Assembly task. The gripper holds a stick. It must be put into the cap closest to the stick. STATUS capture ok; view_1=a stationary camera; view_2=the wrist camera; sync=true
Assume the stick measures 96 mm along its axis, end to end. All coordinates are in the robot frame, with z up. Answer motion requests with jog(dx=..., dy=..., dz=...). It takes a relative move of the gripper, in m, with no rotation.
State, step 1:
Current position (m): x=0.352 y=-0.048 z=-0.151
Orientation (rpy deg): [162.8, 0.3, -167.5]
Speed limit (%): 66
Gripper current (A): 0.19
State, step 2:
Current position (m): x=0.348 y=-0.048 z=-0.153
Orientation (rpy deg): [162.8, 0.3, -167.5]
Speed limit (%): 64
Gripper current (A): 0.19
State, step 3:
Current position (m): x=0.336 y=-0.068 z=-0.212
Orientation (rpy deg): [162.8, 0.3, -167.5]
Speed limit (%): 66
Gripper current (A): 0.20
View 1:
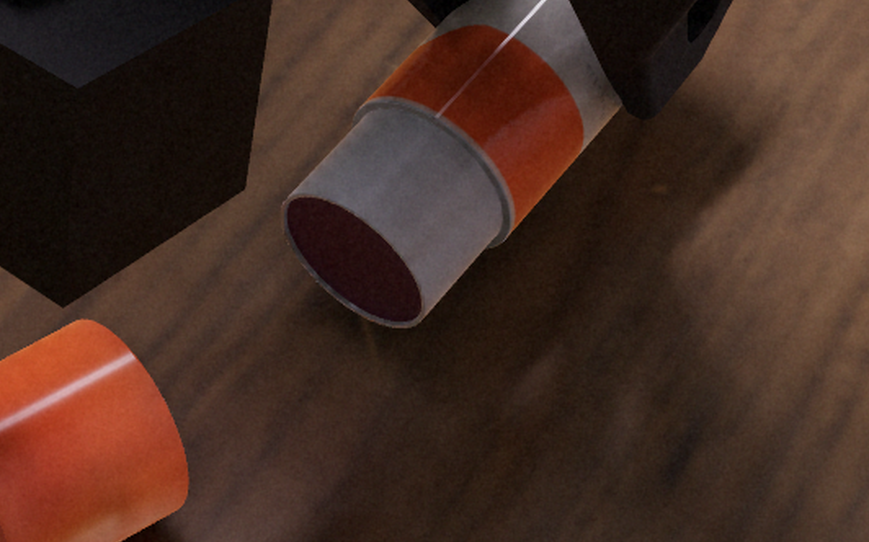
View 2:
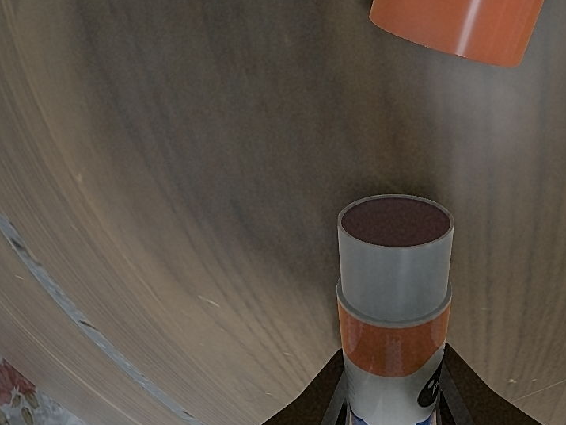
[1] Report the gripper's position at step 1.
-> x=0.352 y=-0.048 z=-0.151
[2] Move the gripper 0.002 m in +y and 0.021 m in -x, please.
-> jog(dx=-0.021, dy=0.002, dz=0.000)
